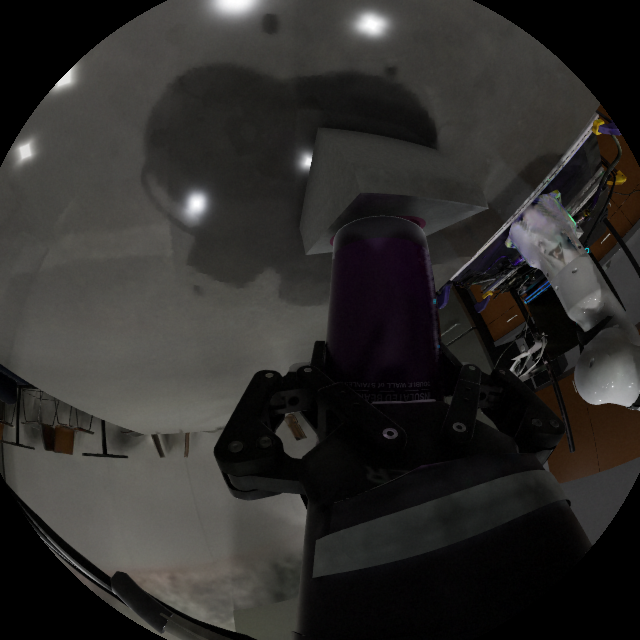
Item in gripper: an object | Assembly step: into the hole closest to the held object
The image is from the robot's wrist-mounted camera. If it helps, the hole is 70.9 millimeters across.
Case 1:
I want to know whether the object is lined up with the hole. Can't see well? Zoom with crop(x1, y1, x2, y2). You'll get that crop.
crop(220, 70, 570, 420)
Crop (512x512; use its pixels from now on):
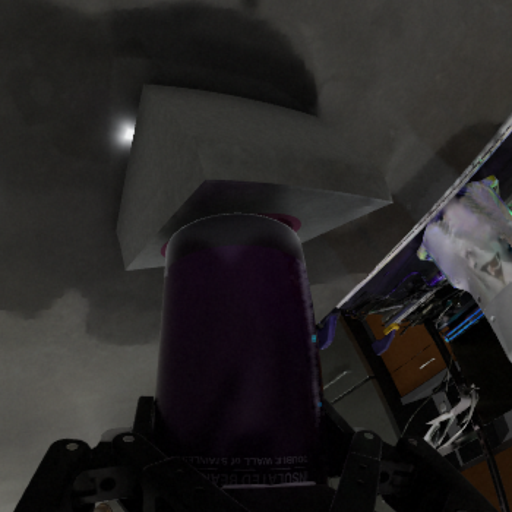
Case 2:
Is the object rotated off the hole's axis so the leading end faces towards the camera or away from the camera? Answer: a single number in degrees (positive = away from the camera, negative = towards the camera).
16
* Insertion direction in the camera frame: [-0.19, -0.98, -0.04]
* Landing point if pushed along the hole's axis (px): (229, 229)
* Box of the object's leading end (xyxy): [167, 211, 300, 277]
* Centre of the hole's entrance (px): (231, 240)
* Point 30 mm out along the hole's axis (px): (243, 292)
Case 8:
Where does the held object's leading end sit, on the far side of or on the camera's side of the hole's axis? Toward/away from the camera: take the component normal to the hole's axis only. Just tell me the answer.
Camera's side
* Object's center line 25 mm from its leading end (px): (236, 296)
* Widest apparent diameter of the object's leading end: 133 px
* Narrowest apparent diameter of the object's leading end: 66 px
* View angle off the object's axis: 61 deg
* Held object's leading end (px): (234, 249)
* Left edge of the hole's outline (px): (170, 254)
